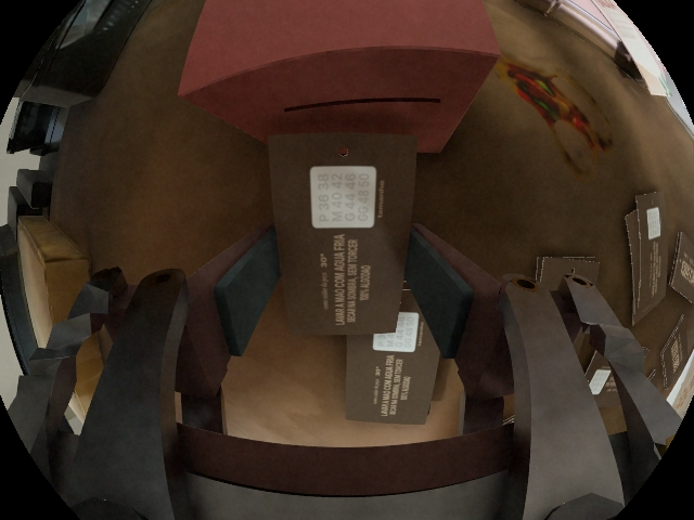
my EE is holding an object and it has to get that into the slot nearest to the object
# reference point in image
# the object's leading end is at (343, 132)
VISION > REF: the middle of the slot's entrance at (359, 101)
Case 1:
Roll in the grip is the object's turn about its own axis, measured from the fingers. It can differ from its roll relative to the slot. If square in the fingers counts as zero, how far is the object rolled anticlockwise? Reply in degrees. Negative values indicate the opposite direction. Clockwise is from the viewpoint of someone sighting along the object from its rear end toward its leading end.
-1.6
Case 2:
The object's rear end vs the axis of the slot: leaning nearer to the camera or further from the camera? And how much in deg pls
20.5° further
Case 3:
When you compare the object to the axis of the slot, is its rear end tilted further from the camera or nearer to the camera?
further
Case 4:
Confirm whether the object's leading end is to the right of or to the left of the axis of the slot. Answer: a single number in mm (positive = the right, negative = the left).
-5.2
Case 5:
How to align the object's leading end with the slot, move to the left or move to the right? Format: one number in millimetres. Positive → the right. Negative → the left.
5.2
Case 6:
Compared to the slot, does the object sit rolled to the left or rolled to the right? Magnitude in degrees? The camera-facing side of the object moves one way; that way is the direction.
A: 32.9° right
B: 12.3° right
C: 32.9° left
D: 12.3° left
B
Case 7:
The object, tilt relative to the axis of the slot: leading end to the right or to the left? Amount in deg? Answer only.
1.2° right
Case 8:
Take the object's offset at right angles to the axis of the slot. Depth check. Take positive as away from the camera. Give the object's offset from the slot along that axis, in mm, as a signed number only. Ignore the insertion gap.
+5.5
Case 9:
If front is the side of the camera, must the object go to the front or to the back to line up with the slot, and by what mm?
To the front, 5.5 mm.
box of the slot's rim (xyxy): [280, 98, 441, 112]
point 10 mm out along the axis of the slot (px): (359, 129)
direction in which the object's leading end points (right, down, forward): [0.01, -0.88, -0.47]
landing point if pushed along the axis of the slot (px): (343, 108)
